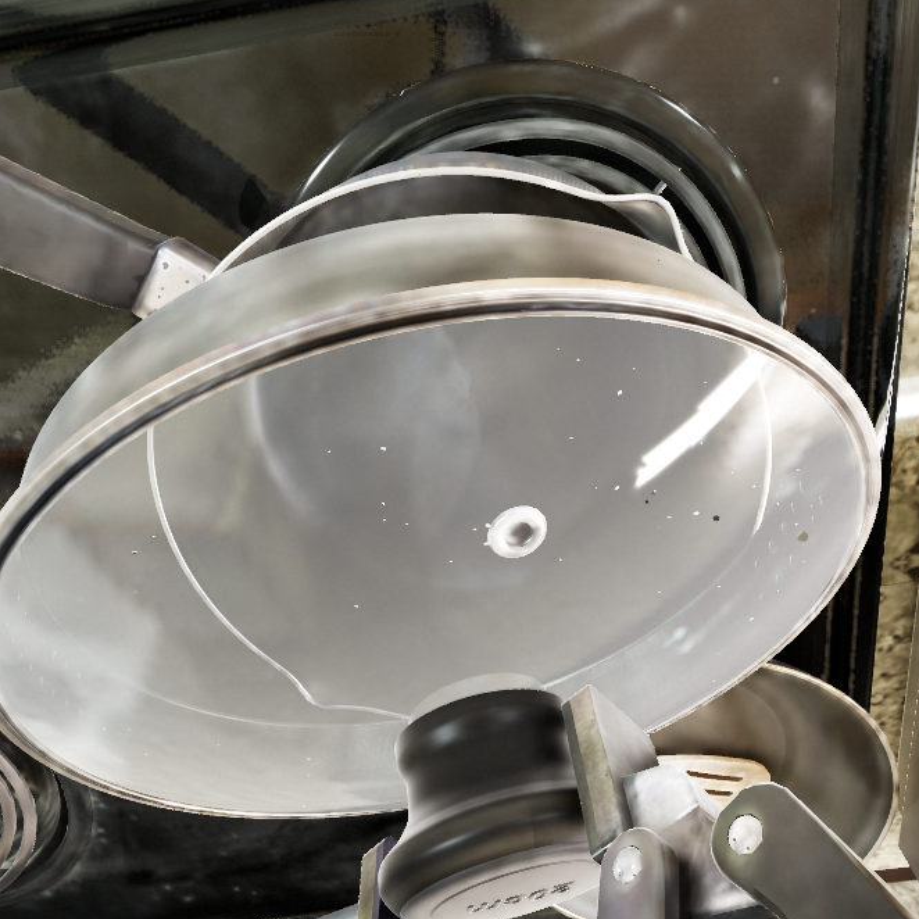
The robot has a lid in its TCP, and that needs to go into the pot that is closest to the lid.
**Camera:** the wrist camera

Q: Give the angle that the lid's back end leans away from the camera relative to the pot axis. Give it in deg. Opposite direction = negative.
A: +21
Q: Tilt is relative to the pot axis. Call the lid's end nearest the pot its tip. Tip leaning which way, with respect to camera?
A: Toward the camera.
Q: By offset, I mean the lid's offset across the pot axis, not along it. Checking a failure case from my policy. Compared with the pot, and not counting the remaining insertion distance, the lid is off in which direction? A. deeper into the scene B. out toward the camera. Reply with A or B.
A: B
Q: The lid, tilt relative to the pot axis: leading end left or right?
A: Left
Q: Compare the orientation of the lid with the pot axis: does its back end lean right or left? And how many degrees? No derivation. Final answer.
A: Right, 13°
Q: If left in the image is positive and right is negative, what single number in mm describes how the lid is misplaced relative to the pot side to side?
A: +4.7 mm
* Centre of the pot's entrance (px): (463, 492)
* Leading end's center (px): (444, 552)
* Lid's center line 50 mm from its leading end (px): (483, 732)
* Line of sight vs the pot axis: 29°
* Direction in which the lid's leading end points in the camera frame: [-0.22, -0.72, 0.66]
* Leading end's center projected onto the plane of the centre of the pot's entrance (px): (449, 471)
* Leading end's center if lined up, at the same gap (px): (460, 576)
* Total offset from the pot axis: 8.9 mm
